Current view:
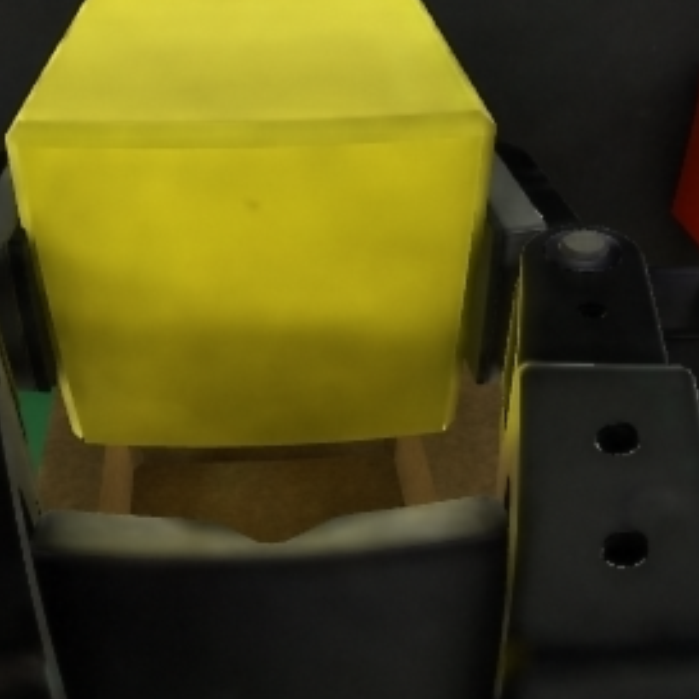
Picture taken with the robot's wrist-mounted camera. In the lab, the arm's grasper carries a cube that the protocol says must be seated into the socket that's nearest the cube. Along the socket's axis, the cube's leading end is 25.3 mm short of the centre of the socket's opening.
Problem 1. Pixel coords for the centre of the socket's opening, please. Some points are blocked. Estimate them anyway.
[266, 493]

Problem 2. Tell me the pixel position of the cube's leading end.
[259, 329]

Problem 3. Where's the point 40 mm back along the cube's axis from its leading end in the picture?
[247, 101]

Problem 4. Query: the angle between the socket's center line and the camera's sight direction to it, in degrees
33 degrees

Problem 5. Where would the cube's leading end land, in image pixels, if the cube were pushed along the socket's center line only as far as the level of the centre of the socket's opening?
[264, 427]

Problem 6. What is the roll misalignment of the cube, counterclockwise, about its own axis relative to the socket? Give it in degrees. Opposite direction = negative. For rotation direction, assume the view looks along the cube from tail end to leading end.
-1

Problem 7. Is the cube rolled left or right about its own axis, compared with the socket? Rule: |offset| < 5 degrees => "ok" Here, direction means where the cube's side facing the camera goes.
ok

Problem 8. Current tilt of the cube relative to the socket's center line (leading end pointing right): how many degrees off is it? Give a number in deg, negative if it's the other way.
1

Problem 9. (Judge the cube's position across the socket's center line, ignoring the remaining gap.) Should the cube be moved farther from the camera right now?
No

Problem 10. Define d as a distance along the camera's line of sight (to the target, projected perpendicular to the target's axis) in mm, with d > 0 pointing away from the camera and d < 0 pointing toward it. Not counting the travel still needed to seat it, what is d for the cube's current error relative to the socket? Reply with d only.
14
